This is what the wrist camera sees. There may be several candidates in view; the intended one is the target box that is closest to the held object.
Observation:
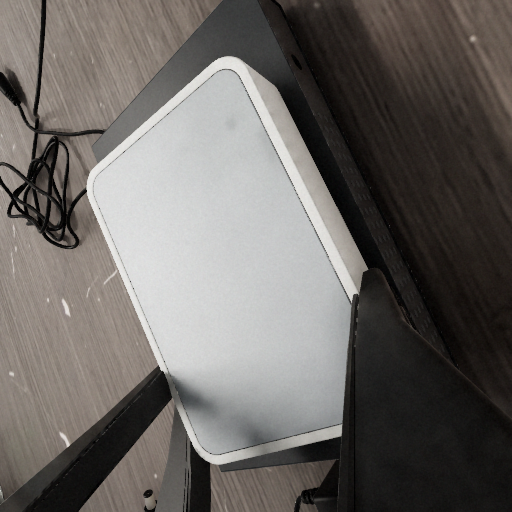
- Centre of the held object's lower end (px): (251, 265)
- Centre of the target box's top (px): (231, 256)
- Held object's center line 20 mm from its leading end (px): (220, 274)
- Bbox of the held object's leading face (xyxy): [128, 71, 424, 432]
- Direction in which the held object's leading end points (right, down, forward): [0.44, -0.10, 0.89]
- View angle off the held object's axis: 28°
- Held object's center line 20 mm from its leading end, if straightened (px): (214, 276)
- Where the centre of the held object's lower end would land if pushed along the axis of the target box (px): (262, 262)
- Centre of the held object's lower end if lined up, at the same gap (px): (219, 258)
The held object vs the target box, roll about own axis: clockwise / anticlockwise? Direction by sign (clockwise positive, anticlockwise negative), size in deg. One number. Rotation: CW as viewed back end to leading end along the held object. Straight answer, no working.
-1
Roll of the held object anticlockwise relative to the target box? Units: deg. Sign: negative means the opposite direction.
1
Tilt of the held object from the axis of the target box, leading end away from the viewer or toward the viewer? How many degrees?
Away, 7°
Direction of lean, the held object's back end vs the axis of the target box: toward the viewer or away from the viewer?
Toward
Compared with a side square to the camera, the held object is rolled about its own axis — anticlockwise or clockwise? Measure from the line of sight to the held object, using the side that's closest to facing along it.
Anticlockwise
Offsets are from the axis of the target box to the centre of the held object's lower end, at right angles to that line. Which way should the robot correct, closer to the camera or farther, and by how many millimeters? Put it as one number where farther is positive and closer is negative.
+13 mm
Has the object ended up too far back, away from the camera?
No
